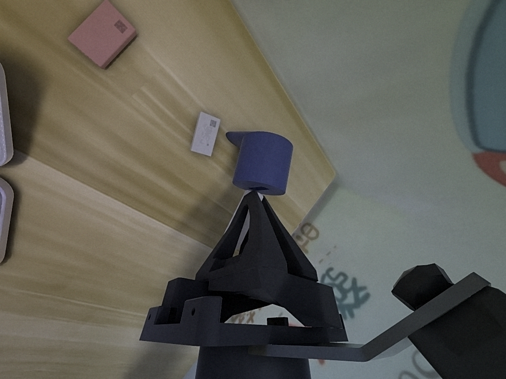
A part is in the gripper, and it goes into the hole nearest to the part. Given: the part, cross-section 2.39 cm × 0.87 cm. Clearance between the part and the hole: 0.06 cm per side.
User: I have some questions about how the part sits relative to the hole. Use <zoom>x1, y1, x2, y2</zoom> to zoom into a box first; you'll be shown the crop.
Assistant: <zoom>210, 140, 310, 240</zoom>
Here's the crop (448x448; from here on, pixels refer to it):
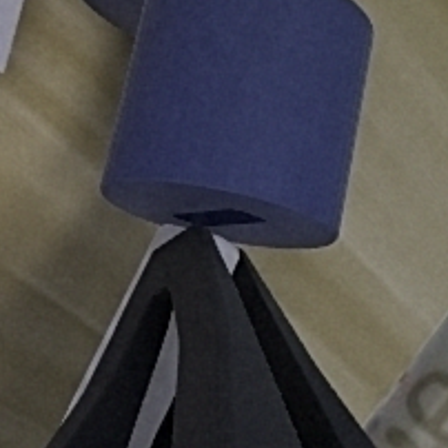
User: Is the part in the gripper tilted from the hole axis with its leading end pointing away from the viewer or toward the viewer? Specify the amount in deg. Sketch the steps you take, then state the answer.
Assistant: If it were straight, the part would be seen about 80° from end-on
It's seen about 82° from end-on
Its tail end leans 82 - 80 = 2° away from the viewer, so its leading end points toward the viewer
Answer: 2° toward
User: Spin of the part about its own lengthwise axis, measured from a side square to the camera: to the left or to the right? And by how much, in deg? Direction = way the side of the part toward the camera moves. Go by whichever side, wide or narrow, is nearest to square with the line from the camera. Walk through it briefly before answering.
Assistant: Across its leading end, its midline runs from [186, 225] to [215, 242]
Square to the camera, that would run from [183, 225] to [218, 242]
So it's rolled about 32° to the right
Answer: 32° right
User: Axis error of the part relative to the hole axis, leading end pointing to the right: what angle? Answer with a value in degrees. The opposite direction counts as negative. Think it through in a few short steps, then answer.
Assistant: Leading end at [201, 234]
10 mm back along its center line: [180, 277]
If it were straight, that would be at [191, 280]
The difference has a component of 11.5 px to the left
At about 4.82 px/mm, that's 11.5 / 4.82 = 2.4 mm
Its tail end leans asin(2.4 / 10) = 14° that way, so its leading end points to the right
Answer: 14
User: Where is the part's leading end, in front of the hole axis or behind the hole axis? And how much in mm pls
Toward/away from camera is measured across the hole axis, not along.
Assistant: Unclear from this view: somewhere between 11.0 mm in front and 1.0 mm in front. I'd look again from closer, or from another side.
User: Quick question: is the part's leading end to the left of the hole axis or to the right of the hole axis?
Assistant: left
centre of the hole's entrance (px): [217, 218]
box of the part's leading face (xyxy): [159, 219, 246, 250]
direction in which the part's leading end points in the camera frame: [0.43, -0.89, 0.15]
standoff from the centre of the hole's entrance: 4.8 mm
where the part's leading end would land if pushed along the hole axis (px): [205, 212]
